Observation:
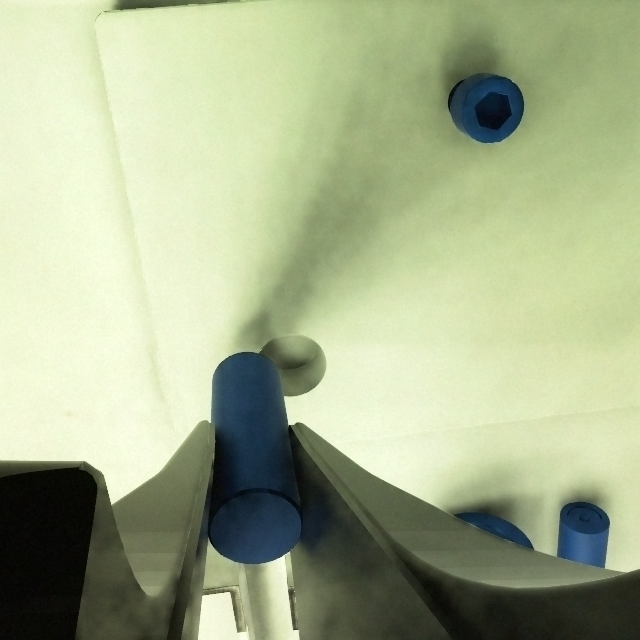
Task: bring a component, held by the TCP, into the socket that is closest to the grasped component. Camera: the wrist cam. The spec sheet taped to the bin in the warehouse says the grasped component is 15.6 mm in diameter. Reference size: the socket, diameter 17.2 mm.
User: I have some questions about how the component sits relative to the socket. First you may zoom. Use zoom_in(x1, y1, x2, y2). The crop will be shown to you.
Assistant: zoom_in(70, 260, 350, 540)
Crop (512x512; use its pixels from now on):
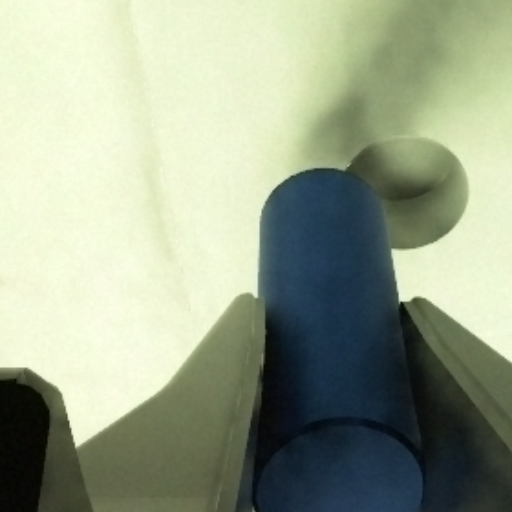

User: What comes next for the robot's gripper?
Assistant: Shift the component 11 mm to the right and 3 mm further from the camera. Then guide it straight in.
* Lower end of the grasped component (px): x=323, y=222
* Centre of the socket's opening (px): x=404, y=193
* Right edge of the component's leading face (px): x=385, y=215
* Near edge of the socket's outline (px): x=400, y=135
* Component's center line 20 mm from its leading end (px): x=328, y=310
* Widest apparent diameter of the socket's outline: 129 px
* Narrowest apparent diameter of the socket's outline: 112 px
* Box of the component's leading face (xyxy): [260, 166, 385, 275]
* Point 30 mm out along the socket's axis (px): x=424, y=323
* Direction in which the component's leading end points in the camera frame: [-0.13, -0.40, 0.91]
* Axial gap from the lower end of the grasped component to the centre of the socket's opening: 10 mm
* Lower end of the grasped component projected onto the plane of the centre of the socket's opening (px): x=322, y=183
